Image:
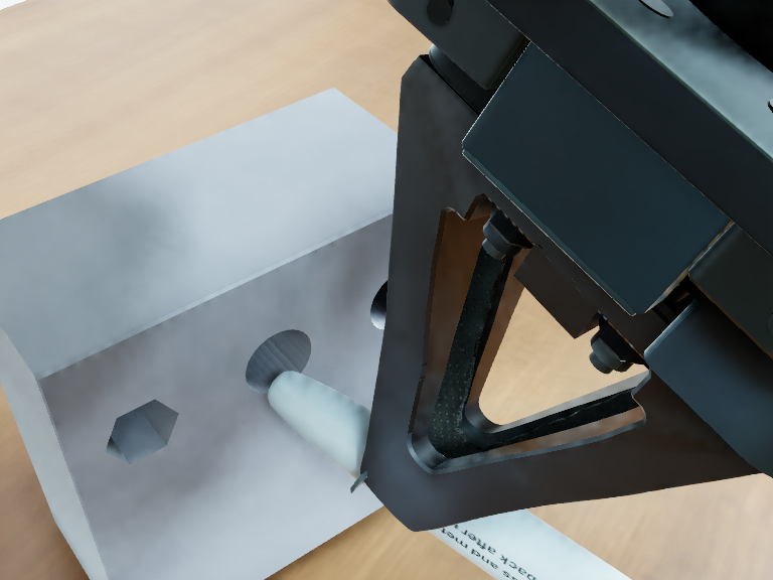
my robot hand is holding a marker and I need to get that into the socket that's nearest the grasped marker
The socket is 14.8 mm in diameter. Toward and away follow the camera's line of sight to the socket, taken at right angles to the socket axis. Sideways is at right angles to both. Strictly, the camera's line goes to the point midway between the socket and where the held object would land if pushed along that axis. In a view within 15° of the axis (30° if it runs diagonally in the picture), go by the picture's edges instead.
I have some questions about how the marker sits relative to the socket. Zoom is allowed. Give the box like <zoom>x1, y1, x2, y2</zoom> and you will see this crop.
<zoom>180, 300, 370, 490</zoom>
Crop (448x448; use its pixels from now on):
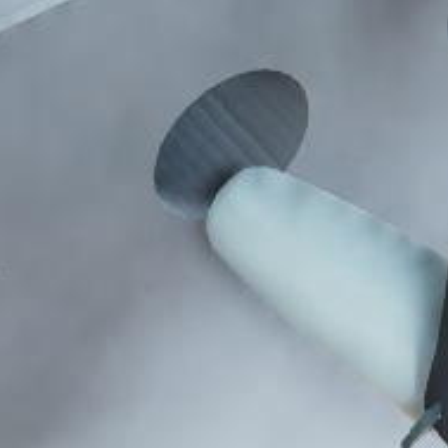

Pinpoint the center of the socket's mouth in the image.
[232, 145]

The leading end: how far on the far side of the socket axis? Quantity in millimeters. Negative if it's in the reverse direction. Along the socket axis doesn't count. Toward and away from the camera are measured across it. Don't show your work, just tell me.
1.4

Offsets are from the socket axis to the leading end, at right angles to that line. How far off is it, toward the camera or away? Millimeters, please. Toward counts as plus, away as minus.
-1.4 mm

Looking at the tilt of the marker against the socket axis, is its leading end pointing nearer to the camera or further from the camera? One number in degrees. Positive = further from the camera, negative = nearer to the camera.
-11

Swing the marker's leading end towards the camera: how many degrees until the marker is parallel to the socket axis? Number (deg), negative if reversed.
-11

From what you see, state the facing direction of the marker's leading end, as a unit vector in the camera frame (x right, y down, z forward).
[-0.78, -0.46, 0.42]

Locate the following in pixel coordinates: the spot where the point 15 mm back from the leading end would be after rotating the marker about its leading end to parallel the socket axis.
[330, 311]

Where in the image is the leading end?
[229, 199]

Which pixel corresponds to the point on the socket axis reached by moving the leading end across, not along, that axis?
[250, 164]

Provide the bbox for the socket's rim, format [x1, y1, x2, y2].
[154, 69, 308, 218]

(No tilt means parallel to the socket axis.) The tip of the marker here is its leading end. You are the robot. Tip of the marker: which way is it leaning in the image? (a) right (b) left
b
